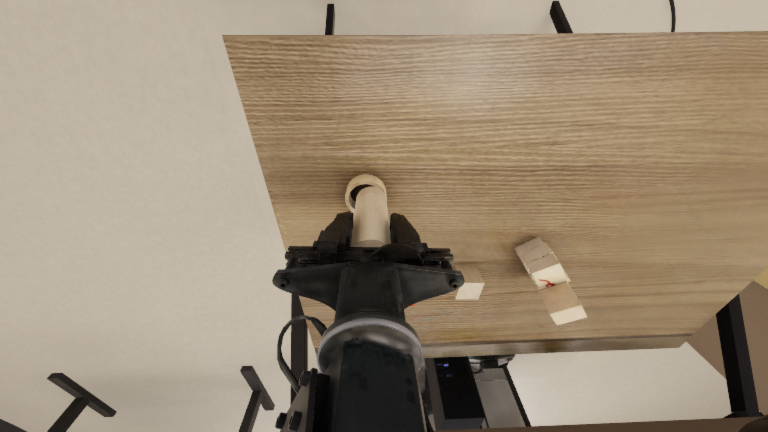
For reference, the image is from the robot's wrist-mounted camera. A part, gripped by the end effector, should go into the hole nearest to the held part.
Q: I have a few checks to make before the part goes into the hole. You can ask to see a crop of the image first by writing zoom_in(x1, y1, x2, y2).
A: zoom_in(310, 150, 450, 290)
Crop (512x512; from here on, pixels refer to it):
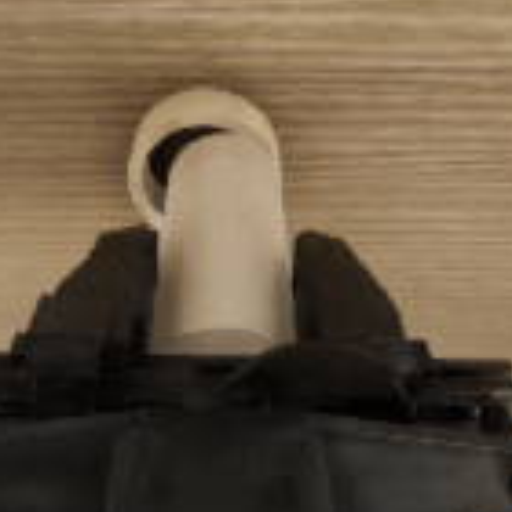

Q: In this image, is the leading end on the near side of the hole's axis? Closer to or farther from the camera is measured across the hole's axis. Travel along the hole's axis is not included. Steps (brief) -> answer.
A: Leading end at [224, 184], hole at [204, 181]
Gap along the axis ≈ 4.9 mm
Pushed straight in, it lands at [224, 175]
Its miss has a component of 6.4 px to the near side
Scale that way ≈ 3.26 px/mm
Offset = 6.4 / 3.26 = 2.0 mm
Answer: yes

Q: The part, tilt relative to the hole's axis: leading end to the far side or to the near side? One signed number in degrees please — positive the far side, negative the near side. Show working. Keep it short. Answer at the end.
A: Leading end at [224, 184]
50 mm back along its center line: [223, 280]
If it were straight, that would be at [221, 299]
The difference has a component of 17.5 px to the near side
At about 3.71 px/mm, that's 17.5 / 3.71 = 4.7 mm
Its rear end leans asin(4.7 / 50) = 5° that way, so its leading end points to the far side
Answer: 5

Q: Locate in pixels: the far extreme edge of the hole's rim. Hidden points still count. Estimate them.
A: [202, 232]

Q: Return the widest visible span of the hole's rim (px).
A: 122

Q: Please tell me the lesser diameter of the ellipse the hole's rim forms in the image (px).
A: 105

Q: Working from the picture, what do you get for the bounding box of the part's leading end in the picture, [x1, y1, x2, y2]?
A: [168, 133, 279, 233]

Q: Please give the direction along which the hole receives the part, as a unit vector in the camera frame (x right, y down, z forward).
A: [-0.03, -0.55, 0.83]

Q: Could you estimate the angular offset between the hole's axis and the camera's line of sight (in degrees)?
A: 30

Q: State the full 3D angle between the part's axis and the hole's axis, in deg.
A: 5
